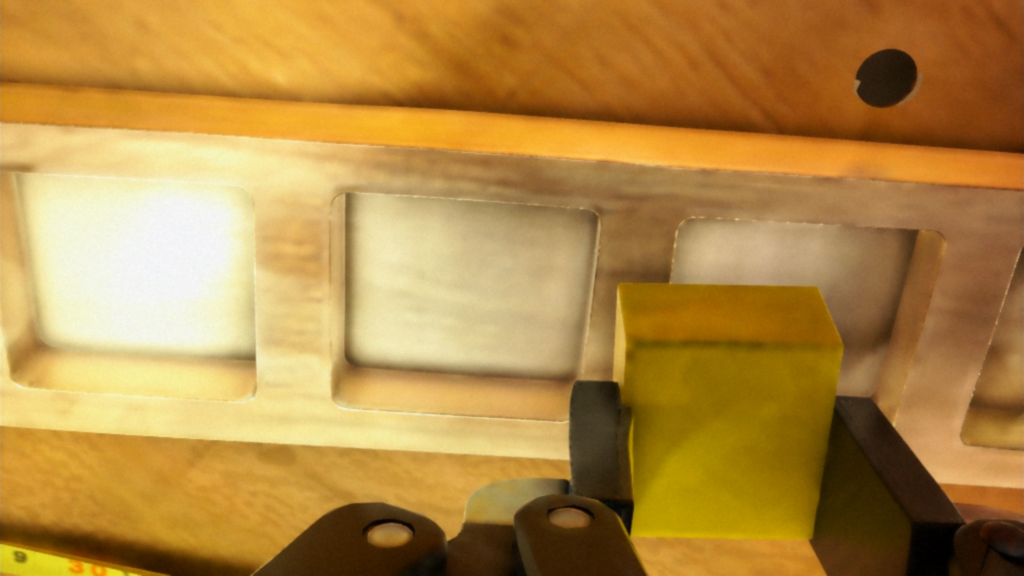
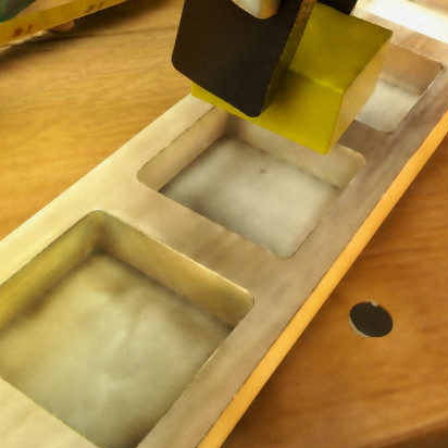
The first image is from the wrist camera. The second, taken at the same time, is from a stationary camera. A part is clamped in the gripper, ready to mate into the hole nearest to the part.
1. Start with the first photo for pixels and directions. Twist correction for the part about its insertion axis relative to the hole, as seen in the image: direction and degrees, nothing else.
clockwise 3°
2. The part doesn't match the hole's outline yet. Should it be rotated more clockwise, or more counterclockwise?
It should be rotated more clockwise.
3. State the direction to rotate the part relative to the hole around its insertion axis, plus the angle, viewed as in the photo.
clockwise, 3°
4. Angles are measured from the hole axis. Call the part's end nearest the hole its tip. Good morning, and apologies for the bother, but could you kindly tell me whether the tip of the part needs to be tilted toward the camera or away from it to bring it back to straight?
Toward
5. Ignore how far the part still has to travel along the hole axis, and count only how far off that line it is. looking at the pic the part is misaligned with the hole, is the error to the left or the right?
to the left
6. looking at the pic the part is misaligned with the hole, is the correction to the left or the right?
to the right
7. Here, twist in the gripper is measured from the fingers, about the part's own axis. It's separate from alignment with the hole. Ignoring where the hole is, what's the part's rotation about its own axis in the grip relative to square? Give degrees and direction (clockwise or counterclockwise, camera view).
3° counterclockwise
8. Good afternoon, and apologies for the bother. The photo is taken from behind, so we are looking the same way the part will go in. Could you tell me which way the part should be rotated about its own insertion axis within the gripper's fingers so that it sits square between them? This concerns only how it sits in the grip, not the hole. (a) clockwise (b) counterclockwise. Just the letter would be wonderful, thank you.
a
